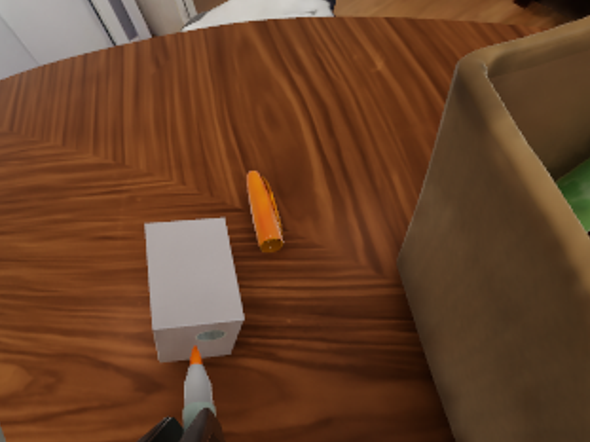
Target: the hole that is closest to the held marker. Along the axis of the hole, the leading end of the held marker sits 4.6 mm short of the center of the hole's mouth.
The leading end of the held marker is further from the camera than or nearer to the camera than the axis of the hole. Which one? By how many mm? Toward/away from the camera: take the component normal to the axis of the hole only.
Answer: Hard to tell from this view: somewhere between 11 mm nearer and 0 mm. I'd look again from closer, or from another side.
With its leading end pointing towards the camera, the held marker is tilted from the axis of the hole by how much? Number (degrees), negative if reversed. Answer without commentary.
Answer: -12.4
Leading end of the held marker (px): [194, 345]
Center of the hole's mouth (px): [210, 335]
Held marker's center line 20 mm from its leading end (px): [197, 393]
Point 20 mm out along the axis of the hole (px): [218, 384]
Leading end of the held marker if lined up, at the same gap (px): [212, 346]
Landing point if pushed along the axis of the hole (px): [193, 334]
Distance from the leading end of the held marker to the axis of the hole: 8 mm
